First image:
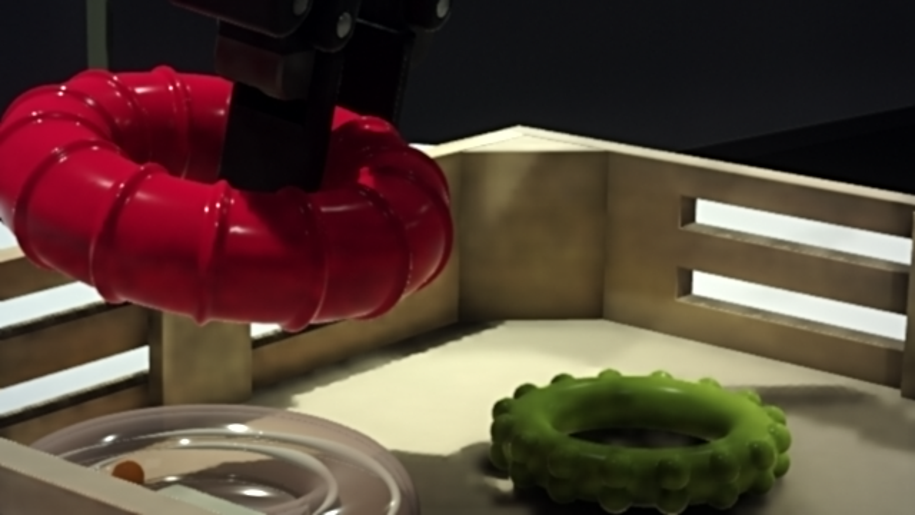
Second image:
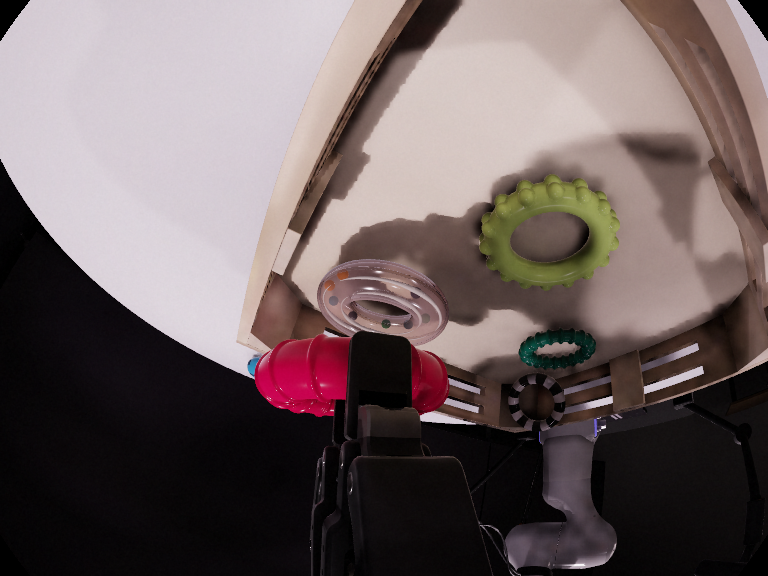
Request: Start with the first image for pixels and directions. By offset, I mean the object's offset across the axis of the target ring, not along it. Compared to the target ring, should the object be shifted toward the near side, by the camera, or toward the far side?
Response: Toward the near side, 26 mm.
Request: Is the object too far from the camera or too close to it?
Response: Too far from the camera, by 26 mm.
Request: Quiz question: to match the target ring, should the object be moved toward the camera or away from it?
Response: Toward it
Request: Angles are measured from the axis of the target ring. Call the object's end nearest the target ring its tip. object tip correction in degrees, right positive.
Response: 9
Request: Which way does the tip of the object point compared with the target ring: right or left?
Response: Left
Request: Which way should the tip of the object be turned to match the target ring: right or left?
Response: Right
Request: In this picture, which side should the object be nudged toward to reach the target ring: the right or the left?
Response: It should be nudged toward the left.
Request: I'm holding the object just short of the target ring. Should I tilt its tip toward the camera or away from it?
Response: Toward the camera.
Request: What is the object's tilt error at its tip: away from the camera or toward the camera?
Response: The tip is off by 7° away from the camera.
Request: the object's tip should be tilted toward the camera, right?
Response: yes
